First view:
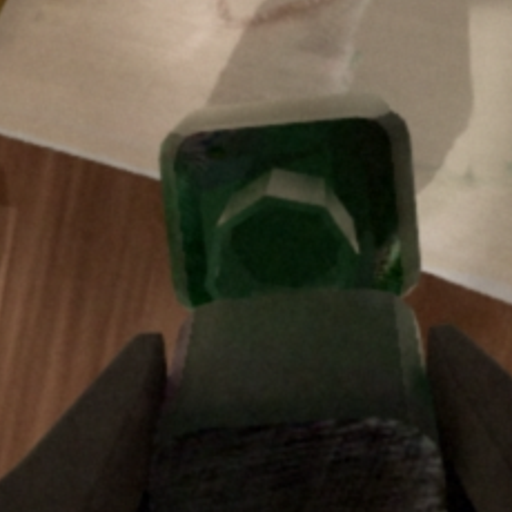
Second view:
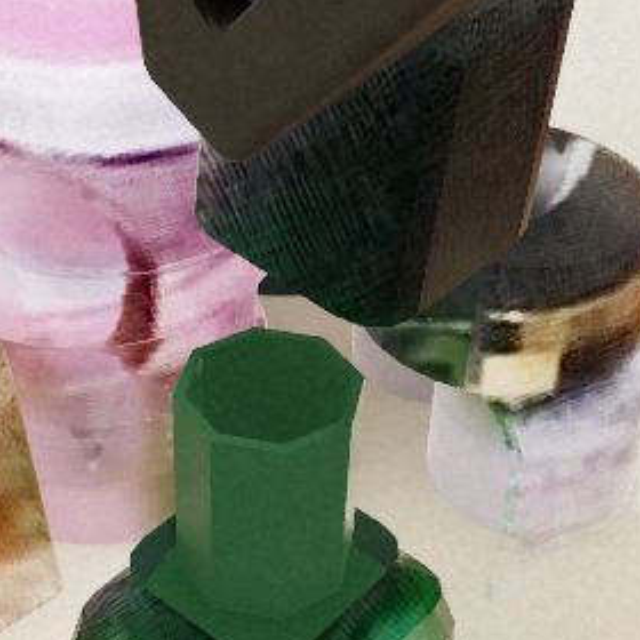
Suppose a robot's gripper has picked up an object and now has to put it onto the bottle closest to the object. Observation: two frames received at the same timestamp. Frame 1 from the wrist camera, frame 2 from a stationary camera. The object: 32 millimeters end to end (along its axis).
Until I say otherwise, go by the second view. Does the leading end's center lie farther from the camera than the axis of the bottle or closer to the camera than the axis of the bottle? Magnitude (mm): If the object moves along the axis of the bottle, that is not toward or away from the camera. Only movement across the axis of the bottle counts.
4.2 mm closer
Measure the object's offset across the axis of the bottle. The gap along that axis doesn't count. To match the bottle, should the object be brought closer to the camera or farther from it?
Farther
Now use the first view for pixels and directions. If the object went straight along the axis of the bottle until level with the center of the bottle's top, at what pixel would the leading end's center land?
[305, 335]
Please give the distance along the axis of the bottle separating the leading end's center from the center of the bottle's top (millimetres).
28.7
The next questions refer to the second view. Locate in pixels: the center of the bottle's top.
[269, 386]
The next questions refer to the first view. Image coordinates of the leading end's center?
[303, 402]
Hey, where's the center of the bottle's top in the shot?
[281, 271]
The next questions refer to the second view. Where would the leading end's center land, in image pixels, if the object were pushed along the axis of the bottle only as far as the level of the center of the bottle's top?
[348, 412]
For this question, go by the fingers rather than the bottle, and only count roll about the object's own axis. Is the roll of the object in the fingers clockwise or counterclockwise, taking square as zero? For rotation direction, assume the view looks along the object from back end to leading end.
Counterclockwise
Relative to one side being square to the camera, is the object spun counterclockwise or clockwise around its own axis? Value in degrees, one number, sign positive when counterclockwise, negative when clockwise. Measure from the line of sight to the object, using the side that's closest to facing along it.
-34.2
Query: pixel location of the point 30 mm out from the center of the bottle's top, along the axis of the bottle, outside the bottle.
[275, 179]
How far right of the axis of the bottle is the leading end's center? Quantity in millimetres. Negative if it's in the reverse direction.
9.7
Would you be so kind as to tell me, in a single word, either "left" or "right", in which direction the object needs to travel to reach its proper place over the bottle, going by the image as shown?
left
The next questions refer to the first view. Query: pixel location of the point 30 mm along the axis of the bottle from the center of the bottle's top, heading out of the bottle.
[273, 328]
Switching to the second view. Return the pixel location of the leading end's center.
[362, 215]
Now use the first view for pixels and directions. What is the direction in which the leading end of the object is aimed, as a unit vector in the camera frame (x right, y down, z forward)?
[0.06, -0.20, 0.98]
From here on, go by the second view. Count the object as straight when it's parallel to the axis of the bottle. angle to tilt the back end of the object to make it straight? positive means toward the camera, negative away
-2.9°
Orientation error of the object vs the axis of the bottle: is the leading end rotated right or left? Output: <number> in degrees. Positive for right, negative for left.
-3.4
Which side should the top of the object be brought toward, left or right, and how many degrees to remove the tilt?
Left, 3.4°
